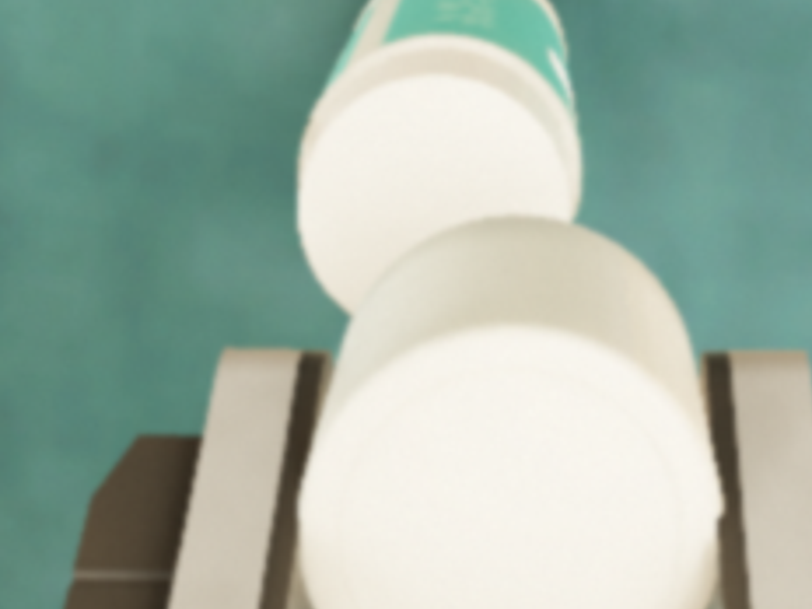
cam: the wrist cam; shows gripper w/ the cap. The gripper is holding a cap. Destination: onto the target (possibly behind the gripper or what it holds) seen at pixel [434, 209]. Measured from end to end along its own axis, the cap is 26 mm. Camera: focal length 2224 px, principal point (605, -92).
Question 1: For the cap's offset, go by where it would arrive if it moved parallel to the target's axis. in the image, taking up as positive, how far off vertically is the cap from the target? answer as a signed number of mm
-7.8 mm

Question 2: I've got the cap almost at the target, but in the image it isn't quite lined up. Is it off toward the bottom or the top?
bottom

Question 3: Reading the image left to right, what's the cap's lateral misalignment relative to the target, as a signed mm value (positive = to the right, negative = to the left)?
+6.6 mm

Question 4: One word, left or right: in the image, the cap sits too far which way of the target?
right

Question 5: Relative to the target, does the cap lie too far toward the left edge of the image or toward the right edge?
It lies too far toward the right edge.

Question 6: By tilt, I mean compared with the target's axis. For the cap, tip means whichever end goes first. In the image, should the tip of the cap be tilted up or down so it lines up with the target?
down

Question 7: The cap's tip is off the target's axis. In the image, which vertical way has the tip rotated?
Up

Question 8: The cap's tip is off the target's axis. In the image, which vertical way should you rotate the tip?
Down
